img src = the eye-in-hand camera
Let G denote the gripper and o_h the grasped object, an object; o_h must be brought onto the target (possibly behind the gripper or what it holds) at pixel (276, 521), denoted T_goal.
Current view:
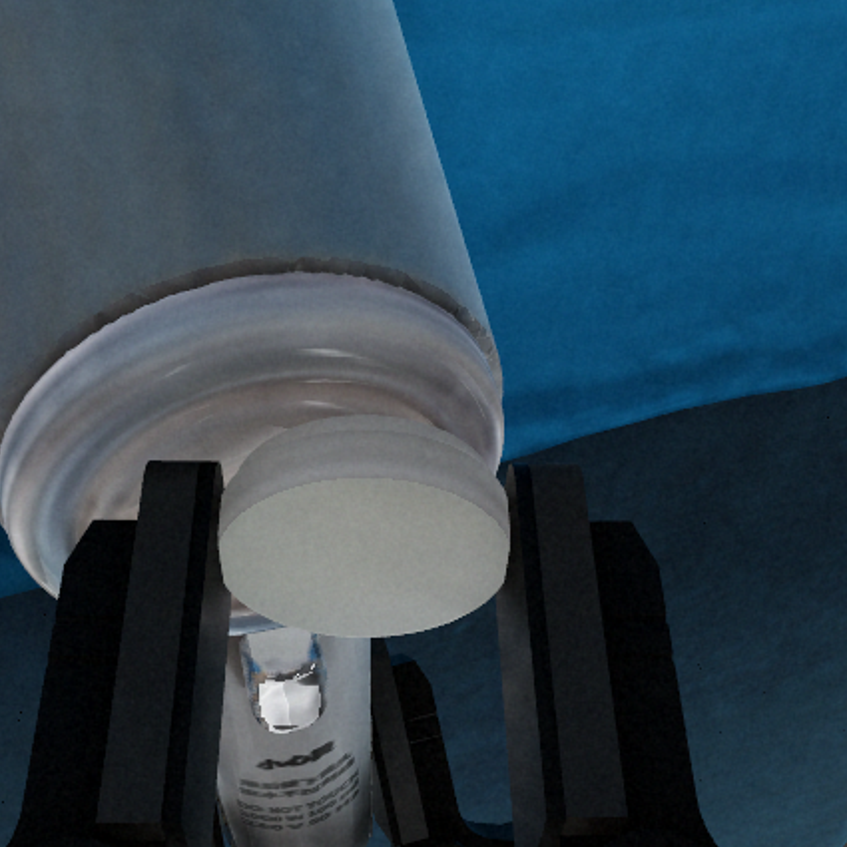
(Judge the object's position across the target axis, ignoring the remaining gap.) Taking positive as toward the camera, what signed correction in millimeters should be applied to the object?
-6.4 mm

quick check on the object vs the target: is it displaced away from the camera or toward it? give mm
toward the camera, 6.4 mm

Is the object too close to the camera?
Yes.

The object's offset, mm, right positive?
9.8 mm

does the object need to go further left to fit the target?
yes

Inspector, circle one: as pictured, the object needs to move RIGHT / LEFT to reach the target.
Left

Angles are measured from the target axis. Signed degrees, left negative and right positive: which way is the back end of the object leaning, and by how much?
-15°

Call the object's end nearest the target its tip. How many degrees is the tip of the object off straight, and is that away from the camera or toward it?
2°, away from the camera

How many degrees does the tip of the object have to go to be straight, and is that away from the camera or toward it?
2°, toward the camera
